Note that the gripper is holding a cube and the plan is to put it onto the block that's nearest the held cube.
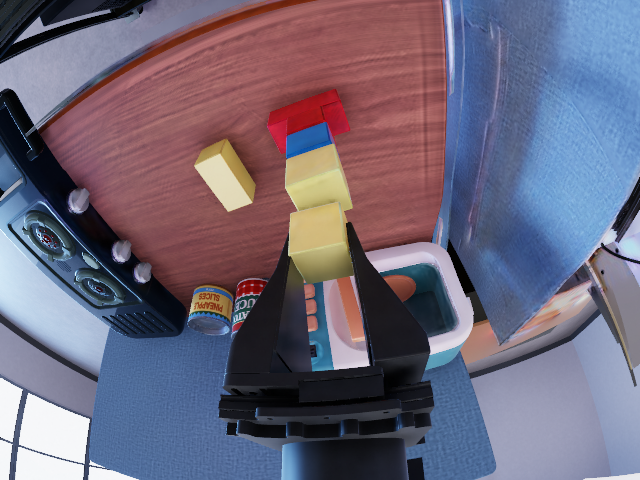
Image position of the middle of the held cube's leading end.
(322, 224)
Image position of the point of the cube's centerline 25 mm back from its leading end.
(324, 259)
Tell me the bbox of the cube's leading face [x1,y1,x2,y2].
[289, 200, 352, 245]
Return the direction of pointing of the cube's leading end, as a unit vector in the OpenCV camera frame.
[-0.03, -0.76, 0.65]
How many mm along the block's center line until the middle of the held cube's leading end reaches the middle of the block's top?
4 mm
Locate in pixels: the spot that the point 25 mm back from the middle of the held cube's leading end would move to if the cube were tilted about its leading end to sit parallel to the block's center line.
(325, 257)
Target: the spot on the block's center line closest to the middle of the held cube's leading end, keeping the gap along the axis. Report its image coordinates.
(321, 202)
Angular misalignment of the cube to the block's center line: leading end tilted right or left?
right
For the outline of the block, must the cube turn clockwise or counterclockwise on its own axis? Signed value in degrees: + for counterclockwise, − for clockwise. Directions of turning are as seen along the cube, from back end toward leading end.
2
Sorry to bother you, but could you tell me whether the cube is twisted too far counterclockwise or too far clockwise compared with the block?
Clockwise
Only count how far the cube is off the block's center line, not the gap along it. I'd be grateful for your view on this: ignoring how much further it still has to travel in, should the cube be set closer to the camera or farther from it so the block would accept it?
closer
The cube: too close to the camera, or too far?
Too far
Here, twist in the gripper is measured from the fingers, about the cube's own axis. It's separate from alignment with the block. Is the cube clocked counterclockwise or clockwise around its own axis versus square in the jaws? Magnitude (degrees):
counterclockwise, 6 deg
